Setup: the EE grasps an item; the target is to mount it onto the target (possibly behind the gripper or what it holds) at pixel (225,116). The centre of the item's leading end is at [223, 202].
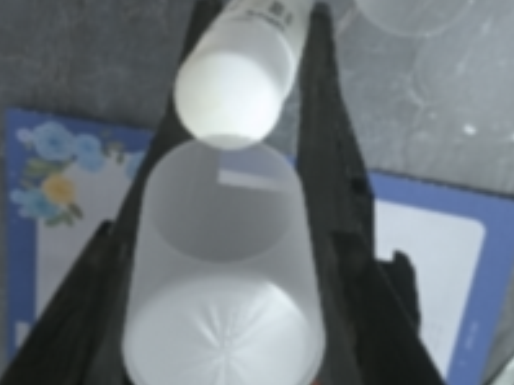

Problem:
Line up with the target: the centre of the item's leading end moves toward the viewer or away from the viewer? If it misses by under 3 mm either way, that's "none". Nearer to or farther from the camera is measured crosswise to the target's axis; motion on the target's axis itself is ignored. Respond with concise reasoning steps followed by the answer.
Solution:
Leading end at [223, 202], target at [225, 116]
Gap along the axis ≈ 33.1 mm
Pushed straight on, it lands at [255, 95]
Its miss has a component of 30.2 px toward the viewer
Scale that way ≈ 4.19 px/mm
Offset = 30.2 / 4.19 = 7.2 mm
Answer: away
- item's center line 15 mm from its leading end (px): [223, 274]
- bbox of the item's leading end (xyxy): [143, 133, 302, 265]
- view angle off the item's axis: 39 degrees
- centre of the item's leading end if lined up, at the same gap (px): [186, 227]
